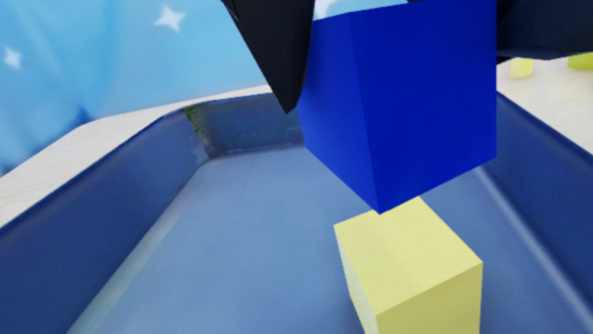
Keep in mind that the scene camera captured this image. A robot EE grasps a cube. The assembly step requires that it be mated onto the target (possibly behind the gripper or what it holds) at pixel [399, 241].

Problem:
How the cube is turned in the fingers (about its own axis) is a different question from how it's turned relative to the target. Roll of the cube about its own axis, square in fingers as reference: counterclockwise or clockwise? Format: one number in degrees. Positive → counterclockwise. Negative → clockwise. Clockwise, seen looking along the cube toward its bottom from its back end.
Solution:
7

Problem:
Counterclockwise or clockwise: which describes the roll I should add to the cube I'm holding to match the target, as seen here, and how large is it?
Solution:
Clockwise, 8°.

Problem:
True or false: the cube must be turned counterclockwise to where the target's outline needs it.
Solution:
False

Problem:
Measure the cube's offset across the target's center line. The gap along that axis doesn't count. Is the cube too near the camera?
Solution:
No

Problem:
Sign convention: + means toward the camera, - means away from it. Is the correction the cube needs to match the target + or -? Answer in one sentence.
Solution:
The correction is +.

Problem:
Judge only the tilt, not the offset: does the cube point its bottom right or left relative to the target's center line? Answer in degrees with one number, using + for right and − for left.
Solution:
2

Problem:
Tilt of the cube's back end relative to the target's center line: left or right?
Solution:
left

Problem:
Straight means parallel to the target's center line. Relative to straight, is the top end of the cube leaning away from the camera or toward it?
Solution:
It leans 6 degrees away from the camera.

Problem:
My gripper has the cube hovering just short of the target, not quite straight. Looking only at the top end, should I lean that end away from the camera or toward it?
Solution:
Toward the camera.

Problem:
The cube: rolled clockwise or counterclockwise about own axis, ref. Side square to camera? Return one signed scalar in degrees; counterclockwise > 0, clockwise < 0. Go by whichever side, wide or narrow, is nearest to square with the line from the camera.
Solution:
31

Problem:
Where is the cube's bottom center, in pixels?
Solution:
(387, 151)

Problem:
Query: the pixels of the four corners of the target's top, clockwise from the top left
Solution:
(332, 224), (415, 192), (483, 262), (374, 316)

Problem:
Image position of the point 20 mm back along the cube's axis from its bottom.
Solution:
(375, 63)

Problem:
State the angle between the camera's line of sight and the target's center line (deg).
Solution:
42 deg

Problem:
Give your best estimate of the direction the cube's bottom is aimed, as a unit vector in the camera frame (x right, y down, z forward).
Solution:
[0.16, 0.93, 0.32]

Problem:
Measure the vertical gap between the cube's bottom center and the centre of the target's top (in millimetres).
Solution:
26 mm

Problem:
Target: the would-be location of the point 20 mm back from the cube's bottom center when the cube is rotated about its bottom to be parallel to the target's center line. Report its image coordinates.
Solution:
(378, 65)

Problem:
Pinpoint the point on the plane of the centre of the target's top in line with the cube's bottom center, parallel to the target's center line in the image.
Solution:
(395, 236)
